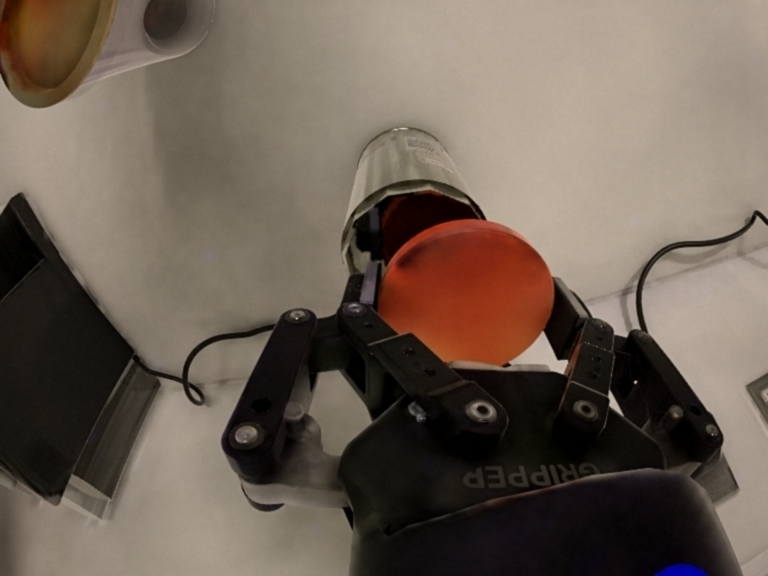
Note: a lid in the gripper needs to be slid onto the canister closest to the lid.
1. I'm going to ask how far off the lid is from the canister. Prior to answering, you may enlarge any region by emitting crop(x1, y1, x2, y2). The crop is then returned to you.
crop(260, 80, 600, 420)
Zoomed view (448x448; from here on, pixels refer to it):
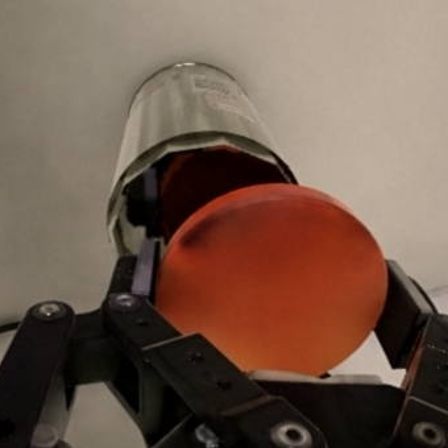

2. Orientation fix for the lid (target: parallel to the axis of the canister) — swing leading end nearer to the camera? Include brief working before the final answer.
If it were straight, the lid would be seen about 40° from end-on
It's seen about 36° from end-on
Its tail end leans 40 - 36 = 4° nearer to the camera, so its leading end points further from the camera
Answer: Yes

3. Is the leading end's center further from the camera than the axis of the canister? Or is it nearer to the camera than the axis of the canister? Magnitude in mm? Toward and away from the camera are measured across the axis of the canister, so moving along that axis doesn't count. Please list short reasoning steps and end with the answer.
Leading end at (270, 289), canister at (209, 239)
Gap along the axis ≈ 16.2 mm
Pushed straight on, it lands at (262, 261)
Its miss has a component of 33.8 px further from the camera
Scale that way ≈ 2.34 px/mm
Offset = 33.8 / 2.34 = 14.4 mm
Answer: 14.4 mm further
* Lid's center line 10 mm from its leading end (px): (274, 307)
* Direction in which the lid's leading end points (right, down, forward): [0.05, -0.55, 0.84]
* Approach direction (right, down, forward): [0.00, -0.59, 0.81]
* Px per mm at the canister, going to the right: 2.9
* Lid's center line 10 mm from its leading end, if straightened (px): (275, 308)
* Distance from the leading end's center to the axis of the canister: 22.0 mm
